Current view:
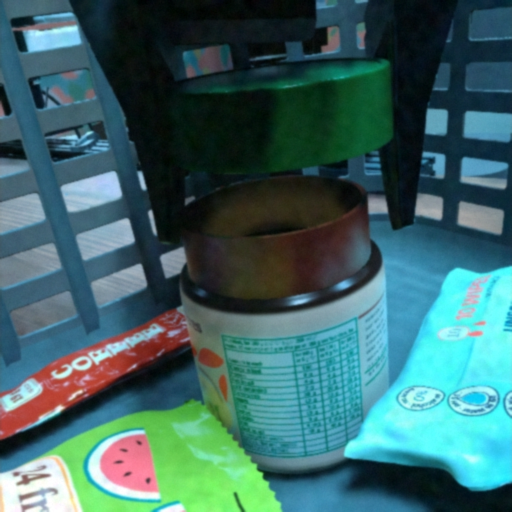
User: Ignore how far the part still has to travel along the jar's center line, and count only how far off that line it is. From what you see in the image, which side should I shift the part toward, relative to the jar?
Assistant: The left
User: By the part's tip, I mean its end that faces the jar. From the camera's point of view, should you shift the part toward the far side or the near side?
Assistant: The near side
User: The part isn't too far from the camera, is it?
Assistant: Yes, it is.
